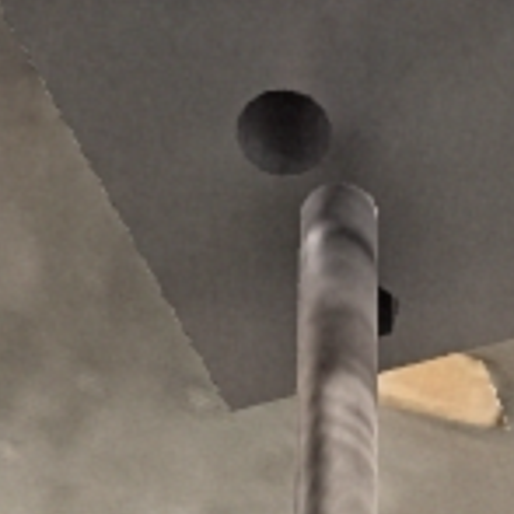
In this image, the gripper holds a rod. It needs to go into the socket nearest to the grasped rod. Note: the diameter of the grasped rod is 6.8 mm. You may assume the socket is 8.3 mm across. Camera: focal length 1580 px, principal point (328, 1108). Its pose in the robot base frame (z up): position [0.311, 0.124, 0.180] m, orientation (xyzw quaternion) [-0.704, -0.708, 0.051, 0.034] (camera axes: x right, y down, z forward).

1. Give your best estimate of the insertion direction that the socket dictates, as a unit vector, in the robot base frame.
[-0.98, 0.00, -0.20]

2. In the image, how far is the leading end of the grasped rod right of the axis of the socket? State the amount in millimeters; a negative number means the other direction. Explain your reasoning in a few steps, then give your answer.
Leading end at (339, 216), socket at (284, 133)
Gap along the axis ≈ 3.9 mm
Pushed straight in, it lands at (339, 182)
Its miss has a component of 56.6 px right
Scale that way ≈ 11.47 px/mm
Offset = 56.6 / 11.47 = 4.9 mm
So: 4.9

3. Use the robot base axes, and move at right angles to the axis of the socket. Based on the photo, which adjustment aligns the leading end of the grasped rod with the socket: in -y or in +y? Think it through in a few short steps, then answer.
Move right ≈ -4.9 mm, along [0.01, 1.00, -0.05]
Move away from the camera ≈ -4.6 mm, along [0.20, -0.05, -0.98]
y: -4.9 × 1.0 + -4.6 × -0.05 = -4.7 mm
So: -y

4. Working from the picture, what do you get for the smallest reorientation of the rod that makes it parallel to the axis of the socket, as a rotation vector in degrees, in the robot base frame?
[0, 1, 0]

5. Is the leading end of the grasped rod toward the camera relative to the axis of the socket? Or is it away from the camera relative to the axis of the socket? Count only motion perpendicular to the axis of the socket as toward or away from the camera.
Away

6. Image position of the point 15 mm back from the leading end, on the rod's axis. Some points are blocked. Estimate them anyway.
(337, 349)

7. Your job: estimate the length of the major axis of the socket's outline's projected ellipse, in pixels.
97

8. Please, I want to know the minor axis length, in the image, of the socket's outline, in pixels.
85

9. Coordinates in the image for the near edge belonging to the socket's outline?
(284, 88)

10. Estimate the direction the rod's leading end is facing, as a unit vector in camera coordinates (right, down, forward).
[0.01, -0.94, 0.34]

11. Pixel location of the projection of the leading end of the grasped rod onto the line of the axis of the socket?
(283, 168)

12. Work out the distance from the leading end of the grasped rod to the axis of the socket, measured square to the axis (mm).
6.8
